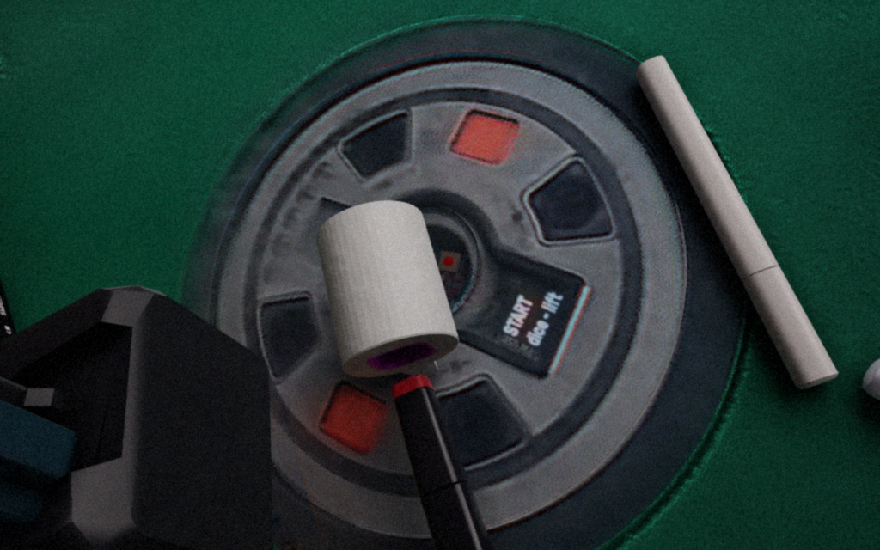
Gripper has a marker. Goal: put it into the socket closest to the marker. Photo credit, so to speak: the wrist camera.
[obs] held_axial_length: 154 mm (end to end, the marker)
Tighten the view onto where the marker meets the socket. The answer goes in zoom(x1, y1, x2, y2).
zoom(280, 250, 560, 530)
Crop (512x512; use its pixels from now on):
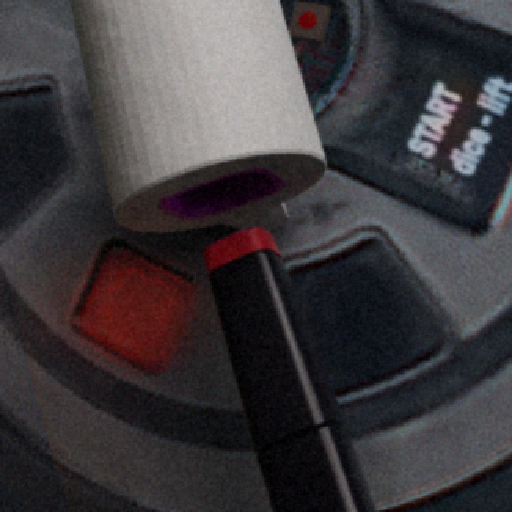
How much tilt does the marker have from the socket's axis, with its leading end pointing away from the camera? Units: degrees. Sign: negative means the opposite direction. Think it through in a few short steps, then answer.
If it were straight, the marker would be seen about 76° from end-on
It's seen about 72° from end-on
Its tail end leans 76 - 72 = 4° nearer to the camera, so its leading end points further from the camera
=> 4
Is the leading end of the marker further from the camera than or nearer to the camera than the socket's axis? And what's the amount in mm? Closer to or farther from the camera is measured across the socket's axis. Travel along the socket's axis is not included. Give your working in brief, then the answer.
Leading end at (237, 241), socket at (223, 195)
Gap along the axis ≈ 6.8 mm
Pushed straight in, it lands at (228, 206)
Its miss has a component of 12.6 px further from the camera
Scale that way ≈ 1.48 px/mm
Offset = 12.6 / 1.48 = 8.5 mm
=> further, 8.5 mm
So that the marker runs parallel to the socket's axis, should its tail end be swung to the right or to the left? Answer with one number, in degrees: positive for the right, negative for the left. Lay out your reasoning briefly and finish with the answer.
Leading end at (237, 241)
30 mm back along its center line: (288, 399)
If it were straight, that would be at (278, 405)
The difference has a component of 11.4 px to the right
At about 5.78 px/mm, that's 11.4 / 5.78 = 2.0 mm
Its tail end leans asin(2.0 / 30) = 4° that way, so its leading end points to the left
=> -4
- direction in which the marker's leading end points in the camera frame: [-0.32, -0.83, 0.45]
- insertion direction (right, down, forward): [-0.26, -0.89, 0.38]
